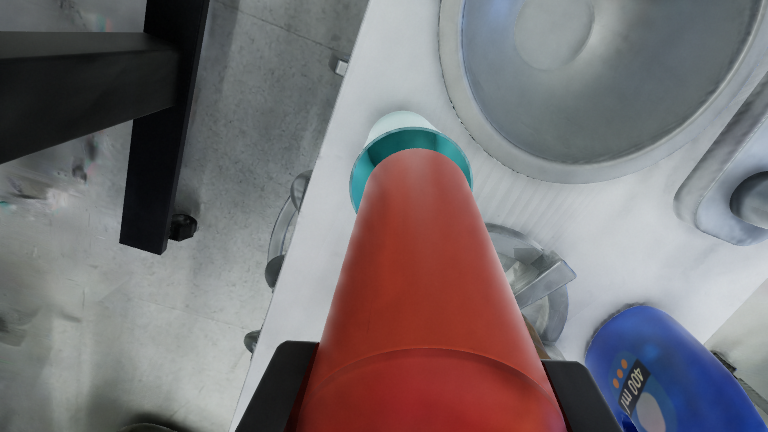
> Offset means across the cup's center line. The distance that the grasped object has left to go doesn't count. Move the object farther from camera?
Yes

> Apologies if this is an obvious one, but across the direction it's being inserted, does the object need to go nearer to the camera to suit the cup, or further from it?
further

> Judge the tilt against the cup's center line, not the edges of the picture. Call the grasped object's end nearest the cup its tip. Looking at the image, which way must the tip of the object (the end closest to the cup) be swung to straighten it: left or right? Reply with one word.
left

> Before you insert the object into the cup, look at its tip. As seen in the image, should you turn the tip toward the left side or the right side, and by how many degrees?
The left side, 4 degrees

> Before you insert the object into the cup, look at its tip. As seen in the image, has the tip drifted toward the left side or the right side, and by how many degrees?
The right side, 4 degrees
